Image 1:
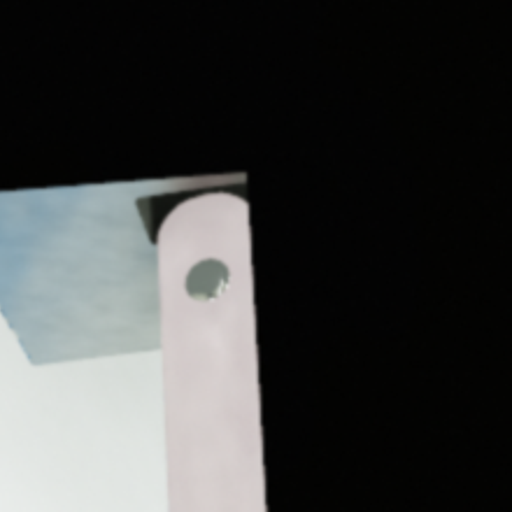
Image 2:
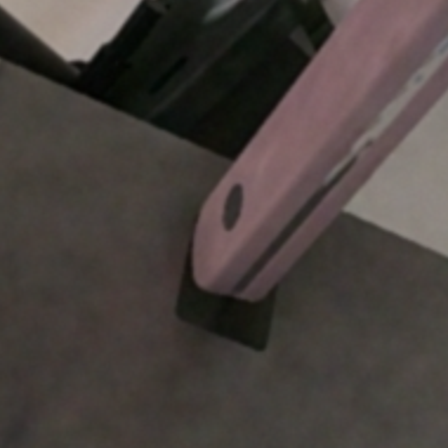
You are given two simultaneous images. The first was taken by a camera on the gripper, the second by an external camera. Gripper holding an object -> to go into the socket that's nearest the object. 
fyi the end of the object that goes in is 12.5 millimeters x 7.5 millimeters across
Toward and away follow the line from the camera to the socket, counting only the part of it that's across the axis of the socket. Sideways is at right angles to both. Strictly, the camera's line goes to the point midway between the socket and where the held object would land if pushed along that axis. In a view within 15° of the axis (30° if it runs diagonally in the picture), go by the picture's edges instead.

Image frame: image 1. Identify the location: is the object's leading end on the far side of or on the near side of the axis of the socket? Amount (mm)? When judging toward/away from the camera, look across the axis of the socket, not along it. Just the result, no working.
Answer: 2.0 mm to the near side

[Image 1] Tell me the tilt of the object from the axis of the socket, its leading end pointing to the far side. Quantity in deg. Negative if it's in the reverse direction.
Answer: 0

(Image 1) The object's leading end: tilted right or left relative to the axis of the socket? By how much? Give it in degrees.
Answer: 1° right

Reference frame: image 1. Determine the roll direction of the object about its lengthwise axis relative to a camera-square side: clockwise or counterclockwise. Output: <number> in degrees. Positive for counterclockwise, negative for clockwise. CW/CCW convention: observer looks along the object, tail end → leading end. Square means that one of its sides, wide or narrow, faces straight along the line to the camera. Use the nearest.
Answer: 19

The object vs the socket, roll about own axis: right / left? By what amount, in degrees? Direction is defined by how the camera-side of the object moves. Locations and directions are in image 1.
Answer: 12° left

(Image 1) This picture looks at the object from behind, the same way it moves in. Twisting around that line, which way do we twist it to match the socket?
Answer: Clockwise.
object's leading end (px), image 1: (212,207)
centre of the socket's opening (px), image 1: (211,213)
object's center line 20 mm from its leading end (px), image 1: (222,355)
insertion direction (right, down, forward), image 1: [-0.07, -0.86, 0.51]
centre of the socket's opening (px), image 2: (231,277)
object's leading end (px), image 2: (218,267)
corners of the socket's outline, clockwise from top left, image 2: (198,204), (284,241), (266,354), (172,316)
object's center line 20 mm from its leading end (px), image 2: (294,174)
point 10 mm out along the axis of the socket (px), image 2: (268,233)
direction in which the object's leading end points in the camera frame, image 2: [-0.44, 0.59, 0.68]
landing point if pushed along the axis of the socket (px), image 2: (217,268)
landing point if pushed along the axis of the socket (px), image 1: (212,205)
